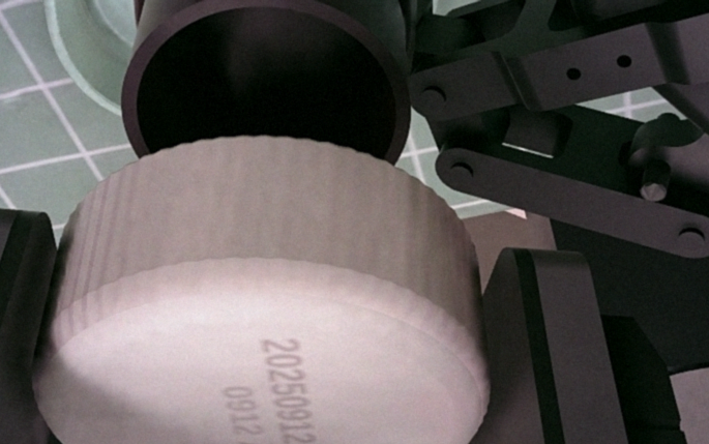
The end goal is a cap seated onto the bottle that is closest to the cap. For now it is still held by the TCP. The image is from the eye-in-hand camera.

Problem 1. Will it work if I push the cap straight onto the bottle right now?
No. Tilt the cap's back end 5.0° toward the viewer, pivoting on its leading end. Move the cap 1.8 mm to the left. Then slide it straight on.
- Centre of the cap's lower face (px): [272, 282]
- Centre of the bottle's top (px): [267, 122]
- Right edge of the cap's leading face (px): [473, 295]
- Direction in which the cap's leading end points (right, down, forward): [-0.02, -0.77, 0.63]
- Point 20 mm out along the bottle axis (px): [257, 239]
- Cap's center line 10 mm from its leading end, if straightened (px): [267, 362]
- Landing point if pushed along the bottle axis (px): [282, 125]
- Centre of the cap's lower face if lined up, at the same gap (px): [254, 279]
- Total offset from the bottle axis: 1.8 mm
